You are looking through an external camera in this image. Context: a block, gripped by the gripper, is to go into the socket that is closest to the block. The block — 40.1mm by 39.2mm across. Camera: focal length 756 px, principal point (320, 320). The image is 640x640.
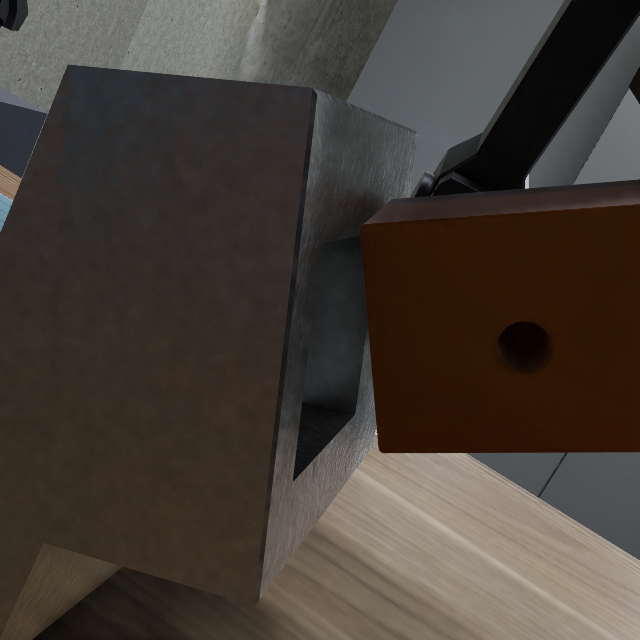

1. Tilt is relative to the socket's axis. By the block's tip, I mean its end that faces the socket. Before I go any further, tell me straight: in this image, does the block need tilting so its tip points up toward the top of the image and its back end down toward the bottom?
Yes
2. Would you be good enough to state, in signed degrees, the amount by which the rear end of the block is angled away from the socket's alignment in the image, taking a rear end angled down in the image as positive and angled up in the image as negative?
-13°
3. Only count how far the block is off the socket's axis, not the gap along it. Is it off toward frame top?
Yes
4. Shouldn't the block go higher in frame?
No
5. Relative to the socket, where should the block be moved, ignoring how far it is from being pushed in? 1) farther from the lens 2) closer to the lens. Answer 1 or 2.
2
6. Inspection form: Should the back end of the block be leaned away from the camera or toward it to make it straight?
The back end should be leaned 3° toward the camera.
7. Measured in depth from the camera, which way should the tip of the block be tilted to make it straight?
Away from the camera
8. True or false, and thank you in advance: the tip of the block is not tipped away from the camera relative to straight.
True
